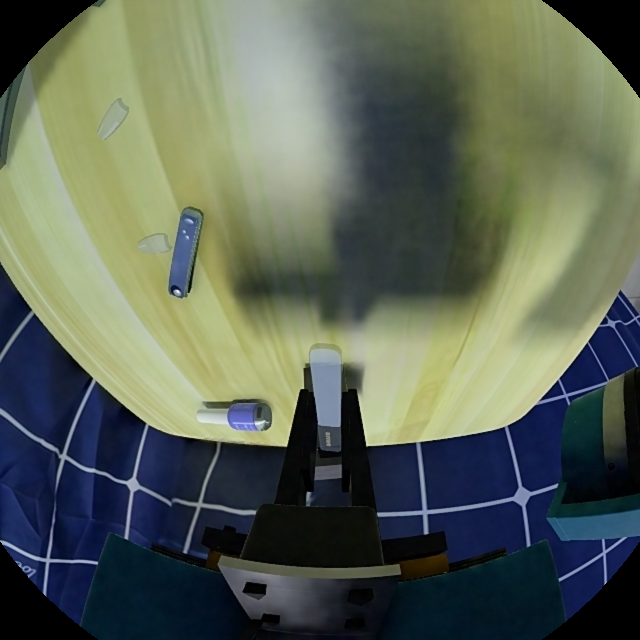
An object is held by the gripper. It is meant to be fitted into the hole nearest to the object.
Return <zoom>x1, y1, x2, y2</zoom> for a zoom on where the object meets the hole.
<zoom>290, 400, 390, 500</zoom>
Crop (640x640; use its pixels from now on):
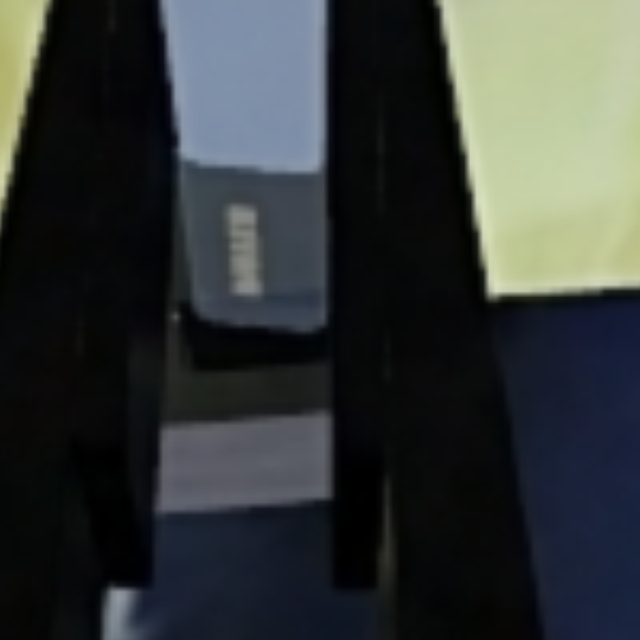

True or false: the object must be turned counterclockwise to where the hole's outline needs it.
True

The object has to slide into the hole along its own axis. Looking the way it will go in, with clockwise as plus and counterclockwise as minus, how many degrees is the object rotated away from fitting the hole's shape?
+12.1°

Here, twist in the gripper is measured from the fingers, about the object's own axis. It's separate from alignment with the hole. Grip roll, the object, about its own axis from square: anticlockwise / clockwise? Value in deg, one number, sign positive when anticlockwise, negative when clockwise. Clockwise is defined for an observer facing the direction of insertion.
-6.9

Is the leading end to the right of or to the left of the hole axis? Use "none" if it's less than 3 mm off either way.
none

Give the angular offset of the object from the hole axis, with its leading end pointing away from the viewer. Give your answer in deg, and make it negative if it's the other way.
-7.3

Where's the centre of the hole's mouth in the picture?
(265, 331)

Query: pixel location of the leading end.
(262, 314)

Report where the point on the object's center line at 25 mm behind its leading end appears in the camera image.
(255, 195)

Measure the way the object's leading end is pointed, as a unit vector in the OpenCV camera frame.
[0.05, 0.79, 0.61]

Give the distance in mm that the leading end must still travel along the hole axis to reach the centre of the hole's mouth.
5.1 mm

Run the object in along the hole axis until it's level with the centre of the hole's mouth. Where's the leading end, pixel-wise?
(264, 329)
